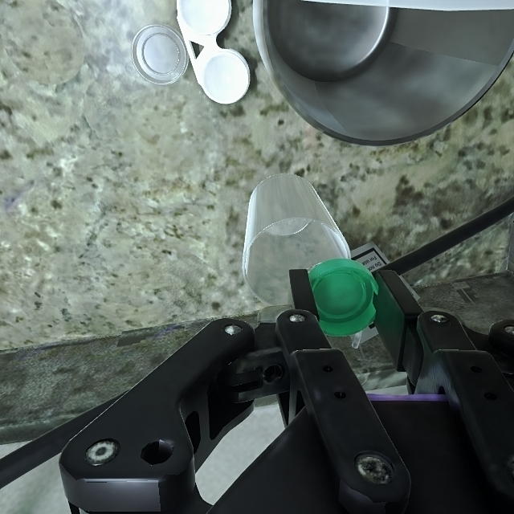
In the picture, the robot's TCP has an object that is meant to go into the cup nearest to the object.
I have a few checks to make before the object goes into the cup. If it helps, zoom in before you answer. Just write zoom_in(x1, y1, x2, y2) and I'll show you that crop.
zoom_in(200, 130, 490, 420)
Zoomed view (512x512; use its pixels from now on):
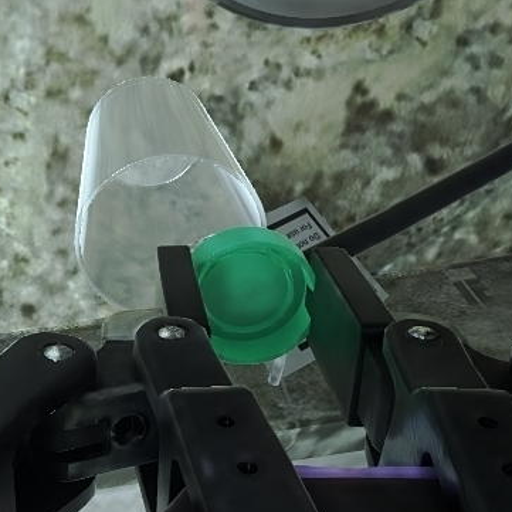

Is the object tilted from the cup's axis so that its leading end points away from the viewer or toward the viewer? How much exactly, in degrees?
away, 8.2°

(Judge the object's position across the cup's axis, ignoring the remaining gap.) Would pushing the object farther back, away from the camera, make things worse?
No

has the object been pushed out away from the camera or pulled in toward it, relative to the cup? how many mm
pulled in toward the camera, 5.2 mm

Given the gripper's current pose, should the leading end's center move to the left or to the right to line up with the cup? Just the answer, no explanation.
left

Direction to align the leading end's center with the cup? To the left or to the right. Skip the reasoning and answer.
left
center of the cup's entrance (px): (170, 241)
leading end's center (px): (243, 286)
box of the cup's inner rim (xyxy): [80, 159, 261, 315]
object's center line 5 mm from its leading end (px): (247, 296)
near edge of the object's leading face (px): (228, 227)
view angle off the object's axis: 27.9°
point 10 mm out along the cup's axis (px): (175, 260)
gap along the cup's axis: 35.6 mm
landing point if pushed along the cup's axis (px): (217, 211)
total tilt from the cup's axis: 8.2°
